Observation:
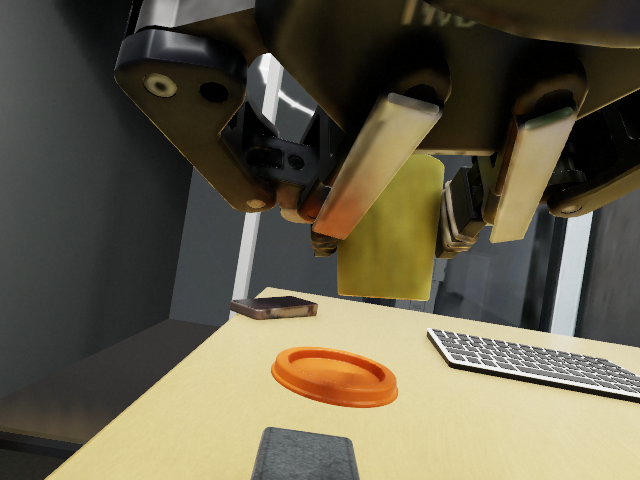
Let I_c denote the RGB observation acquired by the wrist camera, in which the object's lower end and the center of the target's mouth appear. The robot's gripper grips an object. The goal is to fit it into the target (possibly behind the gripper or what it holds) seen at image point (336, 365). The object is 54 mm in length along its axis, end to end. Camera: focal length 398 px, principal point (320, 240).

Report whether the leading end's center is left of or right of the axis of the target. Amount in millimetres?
Right, 13.9 mm
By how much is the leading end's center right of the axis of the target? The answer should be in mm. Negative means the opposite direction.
13.9
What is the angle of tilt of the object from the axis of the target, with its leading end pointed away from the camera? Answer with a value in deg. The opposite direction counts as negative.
-8
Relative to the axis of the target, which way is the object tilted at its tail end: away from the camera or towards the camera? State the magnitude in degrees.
Away, 8°
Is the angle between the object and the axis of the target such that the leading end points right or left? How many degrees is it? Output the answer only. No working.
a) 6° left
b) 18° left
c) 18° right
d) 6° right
d
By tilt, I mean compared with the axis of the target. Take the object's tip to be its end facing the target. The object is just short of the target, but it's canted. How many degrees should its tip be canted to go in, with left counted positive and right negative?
+6°
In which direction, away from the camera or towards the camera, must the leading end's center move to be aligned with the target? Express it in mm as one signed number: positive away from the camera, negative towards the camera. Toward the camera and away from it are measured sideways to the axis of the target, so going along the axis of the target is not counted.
0.5
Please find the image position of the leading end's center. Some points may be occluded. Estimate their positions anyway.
(382, 297)
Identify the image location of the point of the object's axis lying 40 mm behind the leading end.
(387, 201)
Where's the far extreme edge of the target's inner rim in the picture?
(340, 352)
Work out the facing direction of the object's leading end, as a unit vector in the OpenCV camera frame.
[-0.07, 0.99, -0.14]
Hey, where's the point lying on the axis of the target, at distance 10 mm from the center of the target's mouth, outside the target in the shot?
(340, 341)
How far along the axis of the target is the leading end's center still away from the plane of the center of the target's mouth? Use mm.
30.5 mm
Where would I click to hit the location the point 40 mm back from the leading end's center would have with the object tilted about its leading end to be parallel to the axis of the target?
(398, 199)
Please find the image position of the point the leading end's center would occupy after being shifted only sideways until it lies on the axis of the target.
(348, 291)
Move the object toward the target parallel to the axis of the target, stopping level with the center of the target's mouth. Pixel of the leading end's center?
(370, 372)
